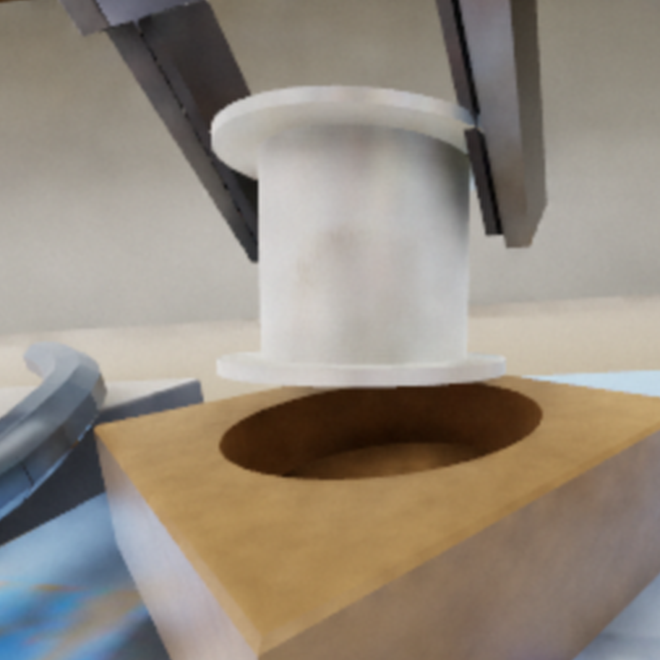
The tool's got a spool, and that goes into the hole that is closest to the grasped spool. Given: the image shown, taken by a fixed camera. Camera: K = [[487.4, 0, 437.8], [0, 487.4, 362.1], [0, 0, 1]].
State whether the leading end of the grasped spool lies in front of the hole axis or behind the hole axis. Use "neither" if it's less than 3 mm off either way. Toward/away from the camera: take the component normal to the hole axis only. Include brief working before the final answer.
Bottom at (367, 369), hole at (385, 415)
Gap along the axis ≈ 6.2 mm
Pushed straight in, it lands at (370, 401)
Its miss has a component of 15.1 px away from the viewer
Scale that way ≈ 1.49 px/mm
Offset = 15.1 / 1.49 = 10.1 mm
So: behind
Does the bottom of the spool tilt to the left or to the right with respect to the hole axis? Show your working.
Bottom at (367, 369)
30 mm back along its center line: (367, 200)
If it were straight, that would be at (351, 197)
The difference has a component of 15.8 px to the right
At about 5.8 px/mm, that's 15.8 / 5.8 = 2.7 mm
Its top leans asin(2.7 / 30) = 5° that way, so its bottom points to the left
So: left
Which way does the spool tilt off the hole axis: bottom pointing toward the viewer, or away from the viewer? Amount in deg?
5 degrees toward
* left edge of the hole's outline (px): (225, 432)
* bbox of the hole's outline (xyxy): [218, 380, 542, 479]
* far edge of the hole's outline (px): (381, 383)
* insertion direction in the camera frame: [0.07, 0.98, 0.18]
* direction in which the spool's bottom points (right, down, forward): [-0.01, 1.00, 0.08]
